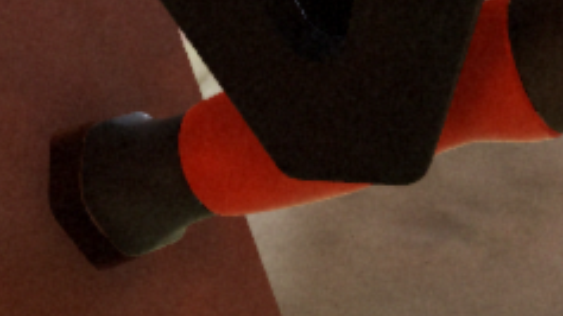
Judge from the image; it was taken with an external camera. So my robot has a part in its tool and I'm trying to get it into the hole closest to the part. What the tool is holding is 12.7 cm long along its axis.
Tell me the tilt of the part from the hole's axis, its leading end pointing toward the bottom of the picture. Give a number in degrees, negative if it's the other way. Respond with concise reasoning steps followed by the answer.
Leading end at (111, 190)
50 mm back along its center line: (507, 71)
If it were straight, that would be at (503, 46)
The difference has a component of 25.1 px toward the bottom of the picture
At about 10.42 px/mm, that's 25.1 / 10.42 = 2.4 mm
Its back end leans asin(2.4 / 50) = 3° that way, so its leading end points toward the top of the picture
Answer: -3
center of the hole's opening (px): (98, 194)
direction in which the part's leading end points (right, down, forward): [-0.77, 0.28, 0.56]
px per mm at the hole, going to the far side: 5.1
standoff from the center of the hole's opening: 1.7 mm
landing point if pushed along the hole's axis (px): (99, 194)
